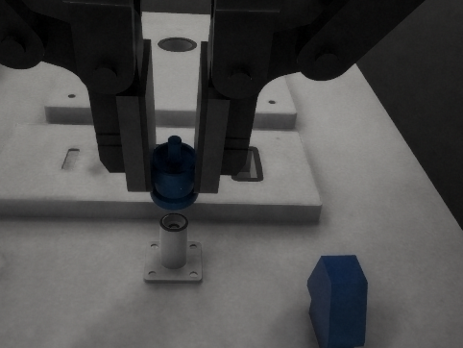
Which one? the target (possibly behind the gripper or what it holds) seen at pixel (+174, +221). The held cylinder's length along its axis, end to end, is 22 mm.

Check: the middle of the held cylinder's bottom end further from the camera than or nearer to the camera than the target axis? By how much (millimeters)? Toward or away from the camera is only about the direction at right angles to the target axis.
5.7 mm further
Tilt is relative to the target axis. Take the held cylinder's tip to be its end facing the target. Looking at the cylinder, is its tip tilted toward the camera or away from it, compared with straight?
away
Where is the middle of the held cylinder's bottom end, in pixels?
x=174, y=192
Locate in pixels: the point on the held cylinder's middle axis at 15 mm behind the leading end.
x=174, y=157
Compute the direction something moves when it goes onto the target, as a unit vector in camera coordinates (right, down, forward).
[-0.06, 0.83, 0.56]
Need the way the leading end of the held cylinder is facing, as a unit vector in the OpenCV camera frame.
[-0.07, 0.67, 0.74]
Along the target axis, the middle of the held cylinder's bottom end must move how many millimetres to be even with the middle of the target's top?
6.3 mm
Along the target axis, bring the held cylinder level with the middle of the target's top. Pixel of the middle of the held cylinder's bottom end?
x=174, y=209
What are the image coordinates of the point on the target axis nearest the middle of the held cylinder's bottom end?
x=174, y=204
